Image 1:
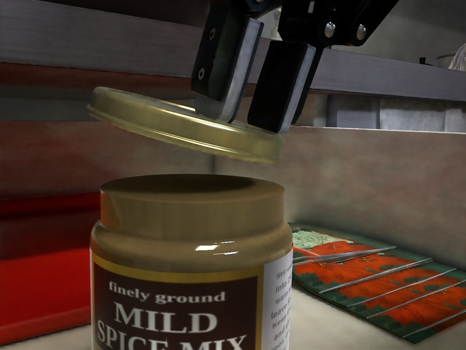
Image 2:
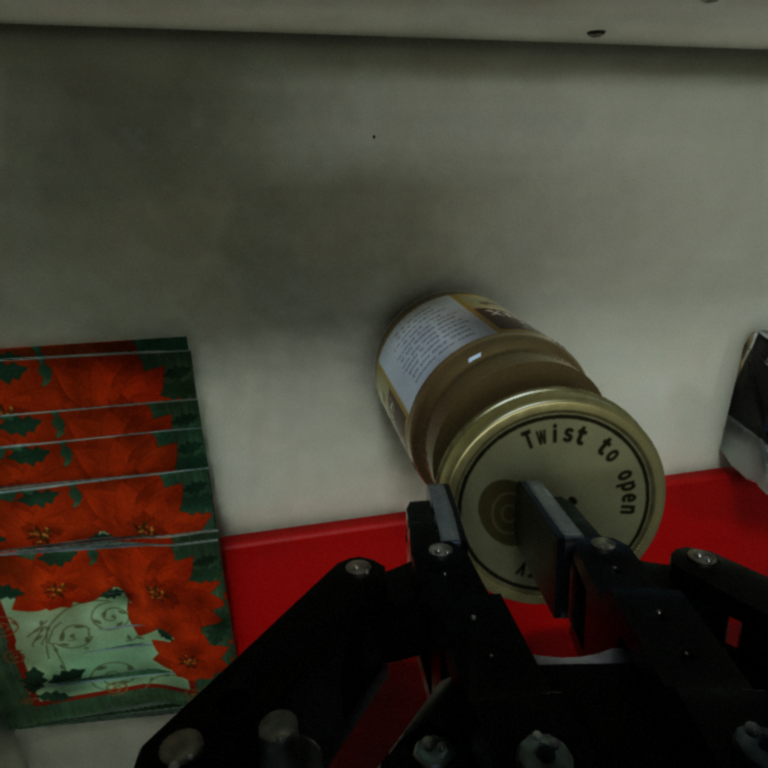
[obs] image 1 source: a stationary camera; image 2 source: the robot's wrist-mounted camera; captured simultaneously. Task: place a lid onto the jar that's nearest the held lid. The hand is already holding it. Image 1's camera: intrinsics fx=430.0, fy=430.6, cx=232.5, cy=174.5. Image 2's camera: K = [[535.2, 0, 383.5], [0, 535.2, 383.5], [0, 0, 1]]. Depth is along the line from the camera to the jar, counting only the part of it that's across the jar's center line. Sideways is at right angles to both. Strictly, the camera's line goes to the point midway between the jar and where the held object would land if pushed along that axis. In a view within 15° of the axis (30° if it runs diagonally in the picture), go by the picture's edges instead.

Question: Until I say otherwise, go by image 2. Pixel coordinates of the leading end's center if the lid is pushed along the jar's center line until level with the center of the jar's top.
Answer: [520, 464]

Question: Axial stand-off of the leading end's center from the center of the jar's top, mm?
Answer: 18 mm

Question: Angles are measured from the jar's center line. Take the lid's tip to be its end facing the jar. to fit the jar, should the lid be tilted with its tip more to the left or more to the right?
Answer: left

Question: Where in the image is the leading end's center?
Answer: [544, 494]

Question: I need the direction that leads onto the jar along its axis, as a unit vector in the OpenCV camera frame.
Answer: [-0.22, -0.40, 0.89]

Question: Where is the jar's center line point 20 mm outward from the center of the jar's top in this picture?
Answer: [550, 480]

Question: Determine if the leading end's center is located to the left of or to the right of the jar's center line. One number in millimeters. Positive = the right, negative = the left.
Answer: -4

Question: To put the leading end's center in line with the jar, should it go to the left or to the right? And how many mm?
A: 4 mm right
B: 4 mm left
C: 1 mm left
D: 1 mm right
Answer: A

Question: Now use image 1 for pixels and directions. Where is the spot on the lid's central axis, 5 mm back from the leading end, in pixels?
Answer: [190, 122]

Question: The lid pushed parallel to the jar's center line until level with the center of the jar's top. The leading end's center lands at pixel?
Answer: [186, 183]

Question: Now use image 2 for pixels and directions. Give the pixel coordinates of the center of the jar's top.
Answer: [522, 449]

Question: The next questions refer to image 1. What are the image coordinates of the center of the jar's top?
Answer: [194, 185]

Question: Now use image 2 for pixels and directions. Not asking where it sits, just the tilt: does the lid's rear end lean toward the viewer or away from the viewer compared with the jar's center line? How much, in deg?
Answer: Toward, 14°

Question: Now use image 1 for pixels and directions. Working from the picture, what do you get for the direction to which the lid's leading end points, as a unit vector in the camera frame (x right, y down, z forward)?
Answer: [-0.26, 0.95, 0.16]

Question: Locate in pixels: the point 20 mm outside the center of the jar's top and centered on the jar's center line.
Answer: [195, 130]

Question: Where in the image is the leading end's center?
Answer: [186, 135]

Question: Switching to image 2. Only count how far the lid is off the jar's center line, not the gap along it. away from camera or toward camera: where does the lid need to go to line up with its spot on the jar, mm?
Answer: toward camera, 5 mm

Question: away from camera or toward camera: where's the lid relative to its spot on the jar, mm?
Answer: away from camera, 5 mm

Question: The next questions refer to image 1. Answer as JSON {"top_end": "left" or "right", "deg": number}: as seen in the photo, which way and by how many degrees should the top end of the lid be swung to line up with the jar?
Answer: {"top_end": "left", "deg": 14}

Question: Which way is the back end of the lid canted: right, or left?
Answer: It's canted right.

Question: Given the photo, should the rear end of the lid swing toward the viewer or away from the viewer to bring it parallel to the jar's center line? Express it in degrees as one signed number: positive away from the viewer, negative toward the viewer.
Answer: 3

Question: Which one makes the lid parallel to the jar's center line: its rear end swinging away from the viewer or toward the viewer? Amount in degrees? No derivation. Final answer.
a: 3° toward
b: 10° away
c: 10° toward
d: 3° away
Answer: d
